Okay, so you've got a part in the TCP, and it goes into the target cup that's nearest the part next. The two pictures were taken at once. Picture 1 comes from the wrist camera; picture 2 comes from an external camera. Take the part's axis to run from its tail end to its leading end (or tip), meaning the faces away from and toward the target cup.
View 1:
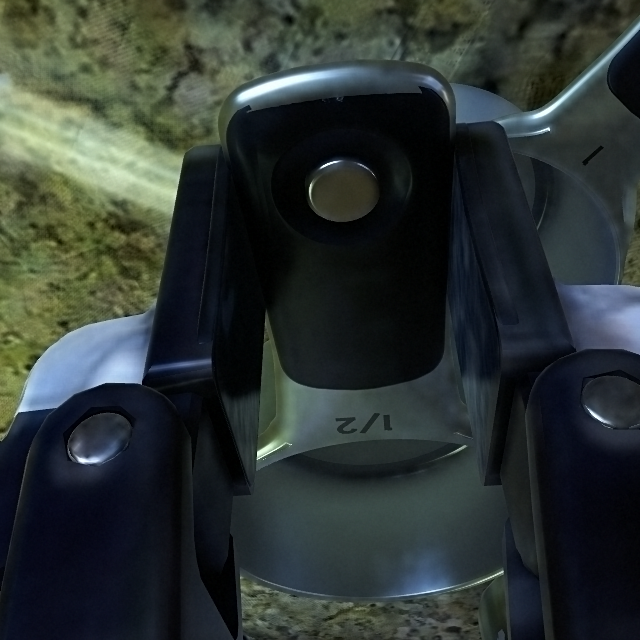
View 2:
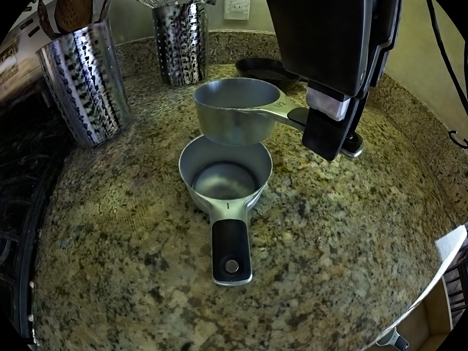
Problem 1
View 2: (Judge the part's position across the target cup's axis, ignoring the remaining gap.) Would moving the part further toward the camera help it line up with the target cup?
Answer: Yes

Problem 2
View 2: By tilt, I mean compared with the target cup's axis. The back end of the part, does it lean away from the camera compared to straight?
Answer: Yes

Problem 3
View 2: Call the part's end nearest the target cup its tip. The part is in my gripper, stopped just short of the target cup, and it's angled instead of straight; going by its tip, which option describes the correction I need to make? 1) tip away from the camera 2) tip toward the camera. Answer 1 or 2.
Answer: 1

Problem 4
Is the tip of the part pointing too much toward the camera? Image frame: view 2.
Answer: Yes

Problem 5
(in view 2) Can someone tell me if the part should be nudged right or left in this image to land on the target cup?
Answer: It should be nudged left.

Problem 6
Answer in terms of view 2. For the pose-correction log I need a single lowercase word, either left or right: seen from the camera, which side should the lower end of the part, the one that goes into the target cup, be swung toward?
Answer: left

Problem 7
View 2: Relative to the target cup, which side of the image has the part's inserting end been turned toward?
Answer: Right

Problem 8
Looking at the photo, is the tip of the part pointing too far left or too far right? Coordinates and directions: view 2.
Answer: It's pointing too far right.
